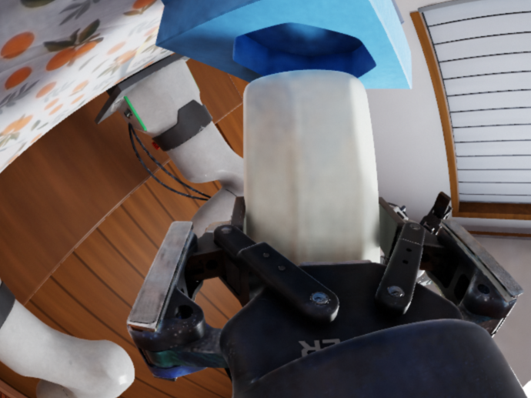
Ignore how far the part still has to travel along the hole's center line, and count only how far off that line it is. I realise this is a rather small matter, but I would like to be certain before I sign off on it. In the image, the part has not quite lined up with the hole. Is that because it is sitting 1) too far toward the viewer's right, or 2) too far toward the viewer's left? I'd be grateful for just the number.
1
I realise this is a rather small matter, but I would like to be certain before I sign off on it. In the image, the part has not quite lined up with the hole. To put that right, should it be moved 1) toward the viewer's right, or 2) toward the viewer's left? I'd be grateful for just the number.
2
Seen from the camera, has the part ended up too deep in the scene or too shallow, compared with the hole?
Too deep
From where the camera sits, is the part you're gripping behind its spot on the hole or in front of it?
Behind
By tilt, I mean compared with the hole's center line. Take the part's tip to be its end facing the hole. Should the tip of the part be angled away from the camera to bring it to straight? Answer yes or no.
yes
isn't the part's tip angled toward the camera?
yes
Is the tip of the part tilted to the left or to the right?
The tip is tilted to the left.
